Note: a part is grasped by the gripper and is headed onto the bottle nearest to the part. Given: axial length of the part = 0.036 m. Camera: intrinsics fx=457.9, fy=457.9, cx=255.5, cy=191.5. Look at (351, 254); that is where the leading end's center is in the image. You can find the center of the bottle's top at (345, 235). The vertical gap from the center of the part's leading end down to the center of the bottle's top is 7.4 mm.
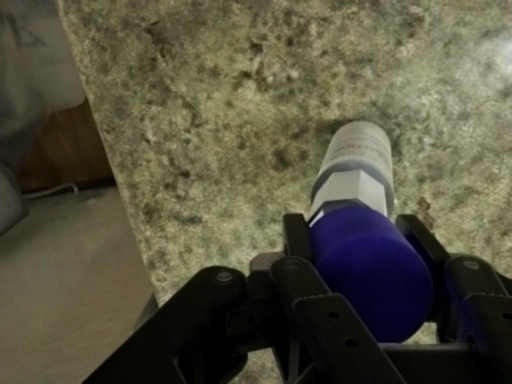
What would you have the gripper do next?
Tilt the part's rear end 13 deg left and 7 deg farther from the camera, pivoting on its leading end. Move the part 3 mm left and 4 mm closer to the camera. Then push it straight on.
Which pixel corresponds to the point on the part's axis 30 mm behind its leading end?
(371, 294)
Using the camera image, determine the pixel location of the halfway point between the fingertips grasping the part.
(346, 237)
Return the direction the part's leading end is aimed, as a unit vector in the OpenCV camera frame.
[0.01, -0.25, 0.97]
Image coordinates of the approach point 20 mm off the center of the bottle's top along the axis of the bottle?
(341, 262)
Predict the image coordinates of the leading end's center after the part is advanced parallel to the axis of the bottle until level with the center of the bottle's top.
(352, 245)
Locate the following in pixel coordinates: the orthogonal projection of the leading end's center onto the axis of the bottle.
(344, 244)
